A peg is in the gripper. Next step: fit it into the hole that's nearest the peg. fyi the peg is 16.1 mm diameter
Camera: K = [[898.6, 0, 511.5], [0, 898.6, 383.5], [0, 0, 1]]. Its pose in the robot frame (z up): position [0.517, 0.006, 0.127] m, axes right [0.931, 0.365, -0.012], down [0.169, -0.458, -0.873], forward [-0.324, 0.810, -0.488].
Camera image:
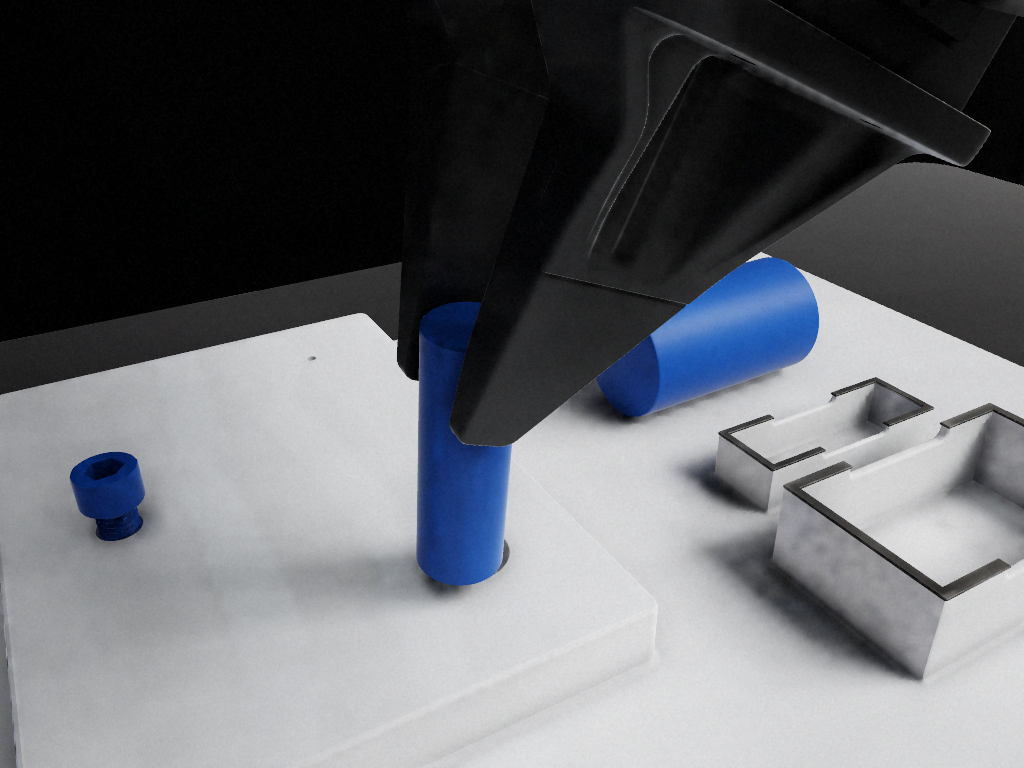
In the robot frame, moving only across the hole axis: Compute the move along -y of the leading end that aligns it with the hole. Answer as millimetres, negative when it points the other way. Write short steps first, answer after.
Move right ≈ 1.4 mm, along [0.90, 0.44, 0.00]
Move to the far side ≈ 7.5 mm, along [-0.44, 0.90, 0.00]
y: 1.4 × 0.44 + 7.5 × 0.9 = 7.4 mm
Answer: -7.4
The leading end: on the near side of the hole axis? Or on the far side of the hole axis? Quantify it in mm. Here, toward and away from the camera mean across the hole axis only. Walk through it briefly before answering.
Leading end at (459, 556), hole at (466, 552)
Gap along the axis ≈ 5.4 mm
Pushed straight in, it lands at (460, 578)
Its miss has a component of 25.7 px to the near side
Scale that way ≈ 3.41 px/mm
Offset = 25.7 / 3.41 = 7.5 mm
Answer: 7.5 mm to the near side
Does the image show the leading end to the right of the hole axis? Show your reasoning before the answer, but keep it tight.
Leading end at (459, 556), hole at (466, 552)
Gap along the axis ≈ 5.4 mm
Pushed straight in, it lands at (460, 578)
Its miss has a component of 7.0 px left
Scale that way ≈ 5.17 px/mm
Offset = 7.0 / 5.17 = 1.4 mm
Answer: no
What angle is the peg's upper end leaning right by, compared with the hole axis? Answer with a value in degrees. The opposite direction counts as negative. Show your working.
Leading end at (459, 556)
30 mm back along its center line: (465, 425)
If it were straight, that would be at (452, 419)
The difference has a component of 13.2 px right
At about 5.89 px/mm, that's 13.2 / 5.89 = 2.2 mm
Its upper end leans asin(2.2 / 30) = 4° that way, so its leading end points left
Answer: 4
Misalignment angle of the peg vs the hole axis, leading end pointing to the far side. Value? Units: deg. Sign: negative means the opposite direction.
4
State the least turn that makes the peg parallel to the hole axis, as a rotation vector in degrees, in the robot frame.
[-2, -6, 0]
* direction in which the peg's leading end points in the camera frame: [-0.07, 0.84, 0.54]
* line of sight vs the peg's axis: 46°
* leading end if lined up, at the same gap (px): (465, 530)
